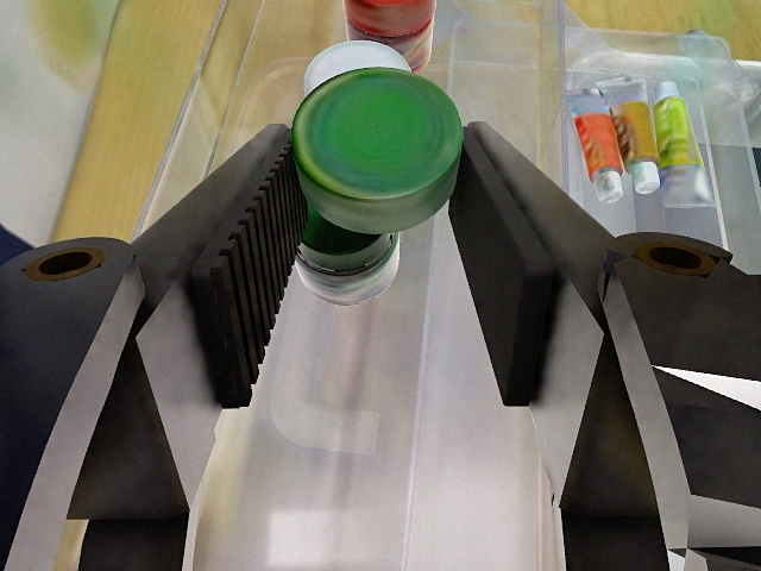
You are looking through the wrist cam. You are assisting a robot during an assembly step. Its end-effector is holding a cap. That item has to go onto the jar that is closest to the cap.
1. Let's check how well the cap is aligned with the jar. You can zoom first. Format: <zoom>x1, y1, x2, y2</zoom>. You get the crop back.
<zoom>190, 70, 490, 370</zoom>
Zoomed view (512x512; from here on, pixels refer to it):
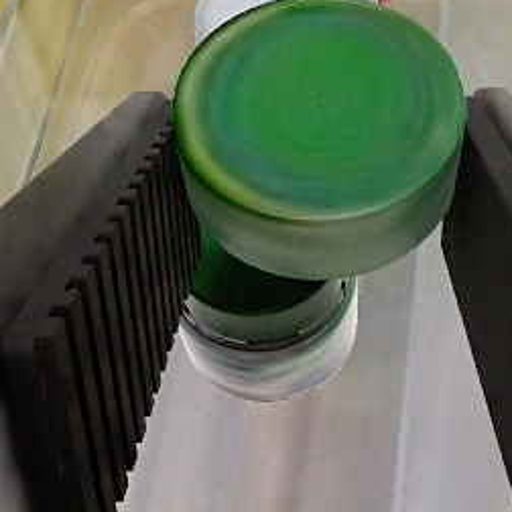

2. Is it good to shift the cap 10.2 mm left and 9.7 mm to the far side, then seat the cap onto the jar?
Yes. It's already straight, so go ahead.
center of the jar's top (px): (255, 238)
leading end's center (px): (320, 165)
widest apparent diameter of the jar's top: 176 px
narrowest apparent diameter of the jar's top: 147 px
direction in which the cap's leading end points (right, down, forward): [0.02, 0.43, 0.90]
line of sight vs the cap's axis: 39°
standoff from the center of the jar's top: 29.4 mm
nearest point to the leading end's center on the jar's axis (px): (233, 112)
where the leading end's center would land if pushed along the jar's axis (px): (325, 284)
